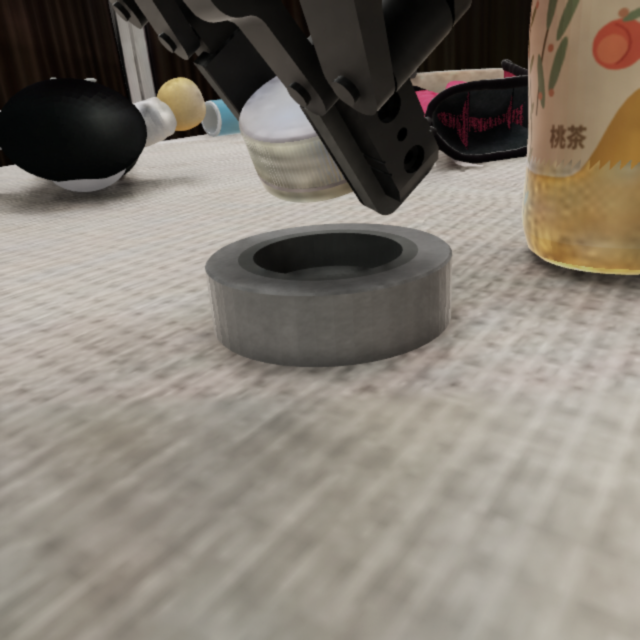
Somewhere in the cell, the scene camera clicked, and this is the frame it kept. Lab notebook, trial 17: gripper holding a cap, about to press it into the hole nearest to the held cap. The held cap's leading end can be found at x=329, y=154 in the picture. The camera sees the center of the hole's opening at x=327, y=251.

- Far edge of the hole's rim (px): x=326, y=233
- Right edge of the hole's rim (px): x=402, y=247
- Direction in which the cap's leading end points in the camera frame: [0.29, 0.64, 0.71]
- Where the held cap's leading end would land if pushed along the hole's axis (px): x=335, y=247
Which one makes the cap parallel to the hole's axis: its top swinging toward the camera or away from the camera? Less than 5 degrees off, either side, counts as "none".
Away
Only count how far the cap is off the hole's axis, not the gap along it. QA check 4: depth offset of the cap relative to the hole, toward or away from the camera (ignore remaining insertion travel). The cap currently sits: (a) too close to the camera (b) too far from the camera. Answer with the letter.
b
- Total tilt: 29 degrees
